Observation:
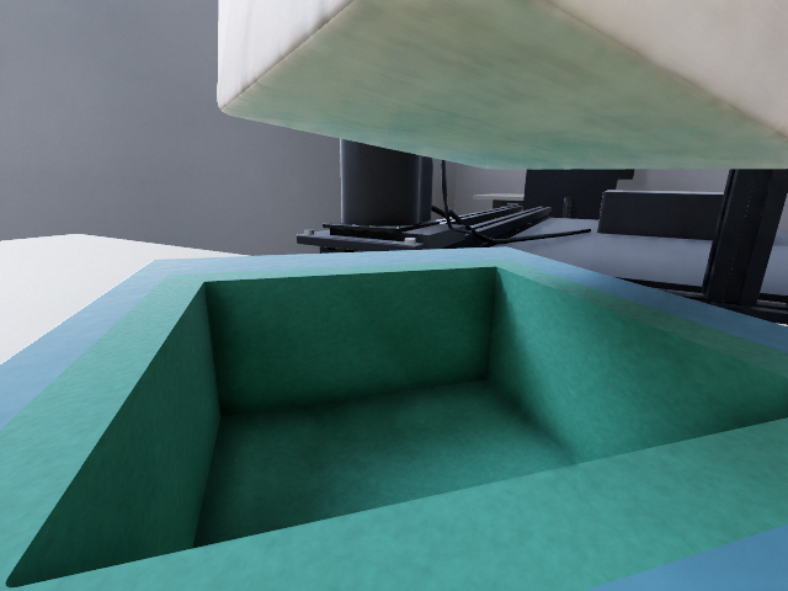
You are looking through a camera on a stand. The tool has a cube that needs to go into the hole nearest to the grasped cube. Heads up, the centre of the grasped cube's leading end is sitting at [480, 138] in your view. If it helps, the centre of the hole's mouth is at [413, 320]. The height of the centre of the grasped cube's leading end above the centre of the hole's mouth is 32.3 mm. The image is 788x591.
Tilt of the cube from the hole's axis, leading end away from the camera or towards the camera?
Towards

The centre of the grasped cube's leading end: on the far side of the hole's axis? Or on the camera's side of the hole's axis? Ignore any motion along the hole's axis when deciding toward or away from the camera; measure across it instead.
Far side

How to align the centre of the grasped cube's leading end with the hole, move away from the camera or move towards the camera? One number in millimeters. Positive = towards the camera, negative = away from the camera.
11.7

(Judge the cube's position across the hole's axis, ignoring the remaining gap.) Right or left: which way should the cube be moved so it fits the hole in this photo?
left

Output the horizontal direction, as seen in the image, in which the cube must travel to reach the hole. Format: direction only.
left

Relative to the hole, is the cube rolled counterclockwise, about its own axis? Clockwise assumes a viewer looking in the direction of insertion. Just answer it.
Yes

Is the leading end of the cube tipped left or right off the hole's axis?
Left

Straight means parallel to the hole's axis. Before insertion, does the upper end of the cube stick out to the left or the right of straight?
right

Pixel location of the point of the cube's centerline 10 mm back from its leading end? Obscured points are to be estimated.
[489, 79]

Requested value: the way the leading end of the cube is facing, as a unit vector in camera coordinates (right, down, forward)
[-0.12, 0.97, 0.23]

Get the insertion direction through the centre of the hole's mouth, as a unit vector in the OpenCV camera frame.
[-0.01, 0.96, 0.28]

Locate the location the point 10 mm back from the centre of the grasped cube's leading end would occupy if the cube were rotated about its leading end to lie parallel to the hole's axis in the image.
[484, 78]

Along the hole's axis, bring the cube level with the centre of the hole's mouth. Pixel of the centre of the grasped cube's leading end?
[468, 305]
